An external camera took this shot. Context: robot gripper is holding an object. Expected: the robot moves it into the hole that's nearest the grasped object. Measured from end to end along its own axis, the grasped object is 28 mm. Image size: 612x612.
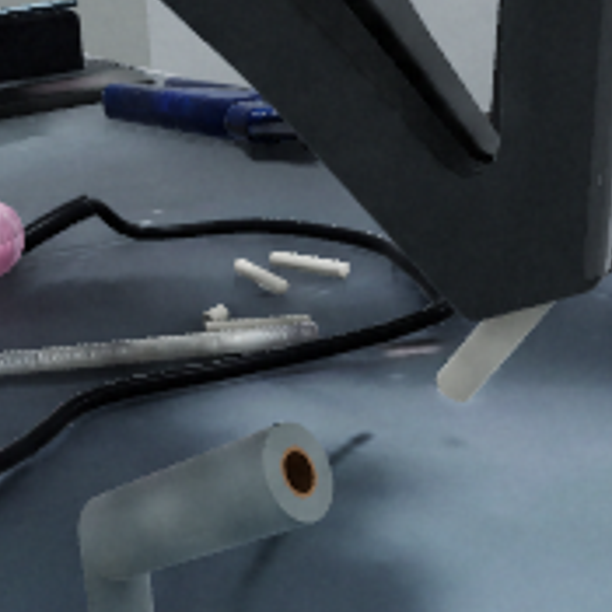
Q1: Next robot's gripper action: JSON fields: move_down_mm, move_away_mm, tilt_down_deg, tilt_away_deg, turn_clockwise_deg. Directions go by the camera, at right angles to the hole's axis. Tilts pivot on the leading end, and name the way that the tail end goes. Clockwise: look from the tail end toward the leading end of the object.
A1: {"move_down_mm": 3.1, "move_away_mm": -1.5, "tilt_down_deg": 27, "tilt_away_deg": 4, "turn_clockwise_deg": 0}

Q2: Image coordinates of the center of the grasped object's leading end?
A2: (451, 389)

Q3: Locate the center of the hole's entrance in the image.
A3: (299, 472)

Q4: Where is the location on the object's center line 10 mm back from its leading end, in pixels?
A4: (507, 324)

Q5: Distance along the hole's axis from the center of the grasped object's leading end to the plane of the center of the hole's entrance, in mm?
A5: 22.7 mm

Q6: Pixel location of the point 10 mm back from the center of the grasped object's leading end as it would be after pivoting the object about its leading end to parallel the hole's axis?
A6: (532, 359)

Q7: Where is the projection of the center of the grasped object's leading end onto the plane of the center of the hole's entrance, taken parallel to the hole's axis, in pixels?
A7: (297, 447)
